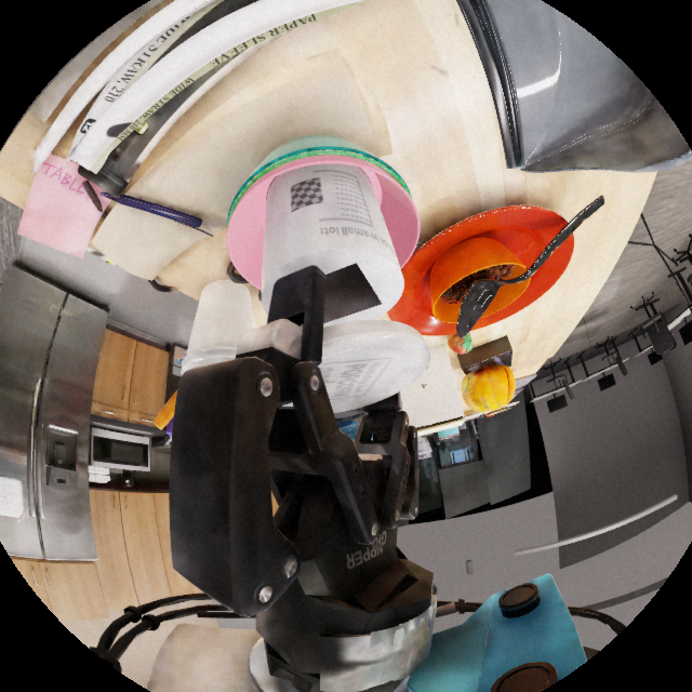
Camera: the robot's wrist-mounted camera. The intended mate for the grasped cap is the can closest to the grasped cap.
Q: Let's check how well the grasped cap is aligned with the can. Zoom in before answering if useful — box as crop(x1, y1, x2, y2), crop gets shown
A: crop(190, 150, 460, 420)
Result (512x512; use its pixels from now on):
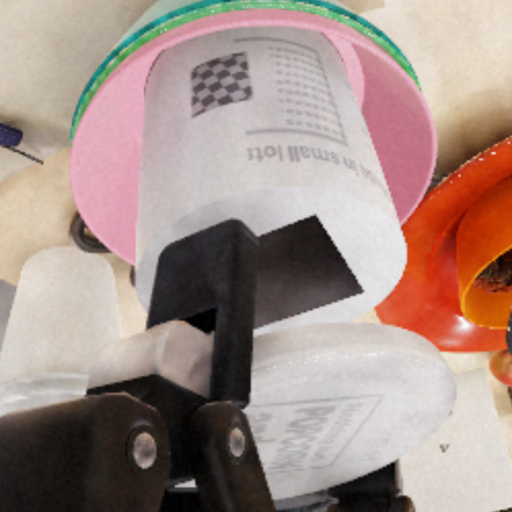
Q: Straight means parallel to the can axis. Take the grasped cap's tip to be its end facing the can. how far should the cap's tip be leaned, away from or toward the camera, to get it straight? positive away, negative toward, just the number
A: -6°
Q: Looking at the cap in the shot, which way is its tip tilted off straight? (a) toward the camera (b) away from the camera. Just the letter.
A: b
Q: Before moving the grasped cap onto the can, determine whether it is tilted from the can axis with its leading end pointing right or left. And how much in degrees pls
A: 4 degrees left
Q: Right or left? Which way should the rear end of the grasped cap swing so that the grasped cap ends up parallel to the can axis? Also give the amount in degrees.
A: 4 degrees left
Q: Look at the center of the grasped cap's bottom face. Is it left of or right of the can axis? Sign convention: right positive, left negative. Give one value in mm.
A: -0.6
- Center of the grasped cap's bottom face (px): [292, 419]
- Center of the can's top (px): [273, 284]
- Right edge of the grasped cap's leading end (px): [442, 383]
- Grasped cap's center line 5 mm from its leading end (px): [297, 438]
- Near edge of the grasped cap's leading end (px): [275, 328]
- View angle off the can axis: 56 degrees
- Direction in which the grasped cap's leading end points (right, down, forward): [-0.22, -0.84, 0.50]
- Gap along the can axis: 38.5 mm
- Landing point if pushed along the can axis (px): [271, 286]
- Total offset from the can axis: 1.3 mm
